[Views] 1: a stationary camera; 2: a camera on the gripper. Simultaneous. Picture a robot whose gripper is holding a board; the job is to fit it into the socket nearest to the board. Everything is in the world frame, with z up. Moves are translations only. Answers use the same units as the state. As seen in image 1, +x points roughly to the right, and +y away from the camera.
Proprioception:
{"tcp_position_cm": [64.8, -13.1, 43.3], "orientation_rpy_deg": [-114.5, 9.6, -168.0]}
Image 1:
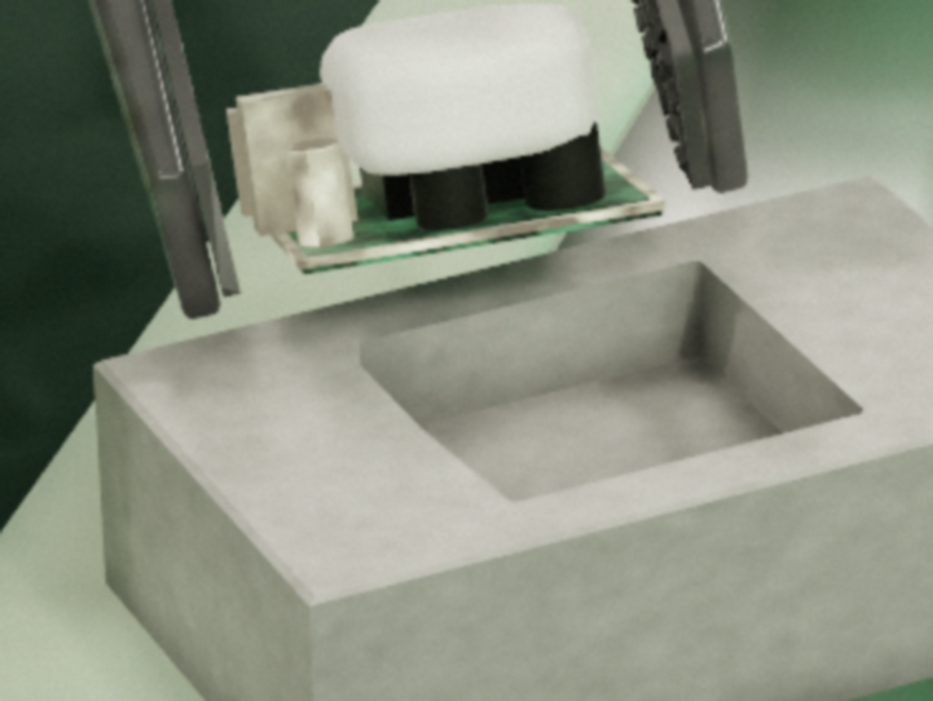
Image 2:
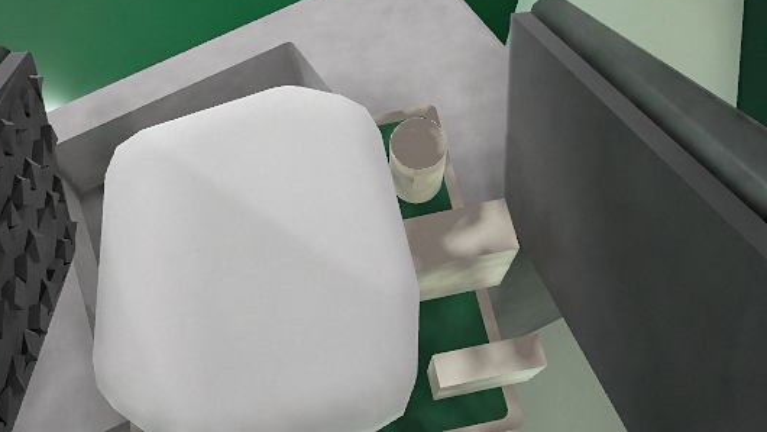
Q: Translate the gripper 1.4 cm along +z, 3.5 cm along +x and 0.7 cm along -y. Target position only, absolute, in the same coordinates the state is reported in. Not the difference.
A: [68.3, -13.8, 44.7]

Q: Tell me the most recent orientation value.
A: [-114.5, 9.6, -168.0]

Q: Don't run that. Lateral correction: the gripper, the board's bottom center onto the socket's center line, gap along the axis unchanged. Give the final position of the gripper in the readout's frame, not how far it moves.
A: [66.6, -15.3, 43.3]
